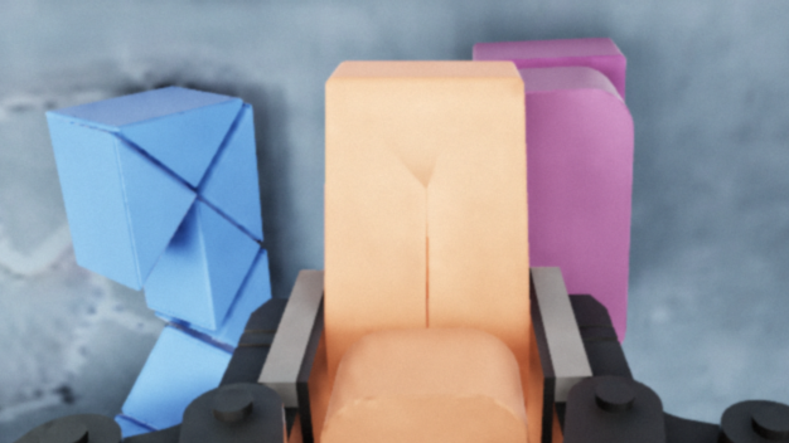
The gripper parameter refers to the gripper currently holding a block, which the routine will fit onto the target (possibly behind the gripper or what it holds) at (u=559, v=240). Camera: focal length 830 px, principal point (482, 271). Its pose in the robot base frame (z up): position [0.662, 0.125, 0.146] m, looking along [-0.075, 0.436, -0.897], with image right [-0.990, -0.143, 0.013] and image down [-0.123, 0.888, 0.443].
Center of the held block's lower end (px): (431, 231)
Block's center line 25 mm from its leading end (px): (428, 283)
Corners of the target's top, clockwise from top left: (479, 93), (638, 86), (626, 366), (491, 372)
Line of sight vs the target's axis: 25°
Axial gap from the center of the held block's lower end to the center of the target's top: 5.1 mm
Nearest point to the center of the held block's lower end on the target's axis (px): (561, 251)
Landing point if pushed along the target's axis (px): (432, 220)
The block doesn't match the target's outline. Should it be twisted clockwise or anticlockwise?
anticlockwise
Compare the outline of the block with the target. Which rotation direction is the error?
Clockwise
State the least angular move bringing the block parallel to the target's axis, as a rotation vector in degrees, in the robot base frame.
[-4, 1, 0]
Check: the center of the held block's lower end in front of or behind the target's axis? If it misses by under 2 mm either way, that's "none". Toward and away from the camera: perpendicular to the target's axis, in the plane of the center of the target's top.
In front
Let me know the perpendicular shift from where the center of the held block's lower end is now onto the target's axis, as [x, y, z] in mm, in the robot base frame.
[-25.3, 0.8, 0.0]
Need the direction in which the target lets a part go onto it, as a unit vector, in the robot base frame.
[0.00, 0.00, -1.00]
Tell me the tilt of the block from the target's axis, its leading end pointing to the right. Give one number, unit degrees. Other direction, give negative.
-2
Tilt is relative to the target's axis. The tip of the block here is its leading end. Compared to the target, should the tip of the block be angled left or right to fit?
Right.
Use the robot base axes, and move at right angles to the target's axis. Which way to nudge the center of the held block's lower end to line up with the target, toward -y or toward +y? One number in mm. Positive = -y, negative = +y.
-0.8
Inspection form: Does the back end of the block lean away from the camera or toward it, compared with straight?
The back end leans 4° toward the camera.
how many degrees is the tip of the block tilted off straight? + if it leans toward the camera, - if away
-4°
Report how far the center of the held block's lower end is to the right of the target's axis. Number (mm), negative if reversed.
-24.6
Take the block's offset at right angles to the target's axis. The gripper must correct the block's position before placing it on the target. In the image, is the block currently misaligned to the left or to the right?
To the left
